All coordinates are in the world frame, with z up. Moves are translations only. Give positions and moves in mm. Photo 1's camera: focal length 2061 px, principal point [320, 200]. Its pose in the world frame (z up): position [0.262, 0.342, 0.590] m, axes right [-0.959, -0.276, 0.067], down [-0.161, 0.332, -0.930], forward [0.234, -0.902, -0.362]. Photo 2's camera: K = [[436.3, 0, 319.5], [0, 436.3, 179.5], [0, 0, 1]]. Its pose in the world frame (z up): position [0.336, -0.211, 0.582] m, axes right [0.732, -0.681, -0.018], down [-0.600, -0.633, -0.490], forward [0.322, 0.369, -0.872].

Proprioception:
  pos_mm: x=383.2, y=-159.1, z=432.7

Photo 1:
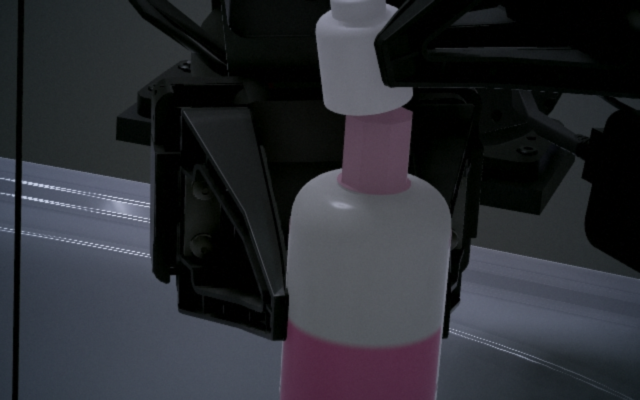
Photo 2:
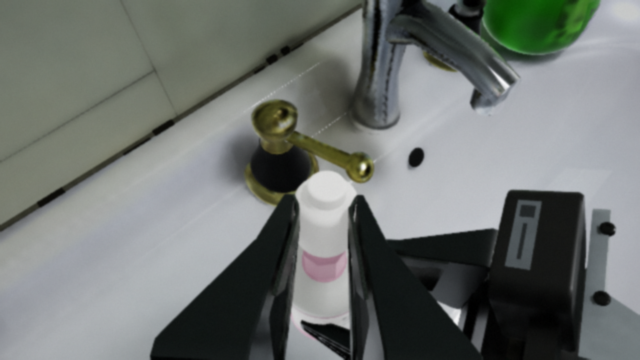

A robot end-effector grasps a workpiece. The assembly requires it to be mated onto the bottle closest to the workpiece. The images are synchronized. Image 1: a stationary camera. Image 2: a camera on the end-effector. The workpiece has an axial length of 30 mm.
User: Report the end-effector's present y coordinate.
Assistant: -159.1 mm

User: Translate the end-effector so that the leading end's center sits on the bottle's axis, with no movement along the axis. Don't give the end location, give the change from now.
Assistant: x=-2.9, y=-2.4, z=0.0
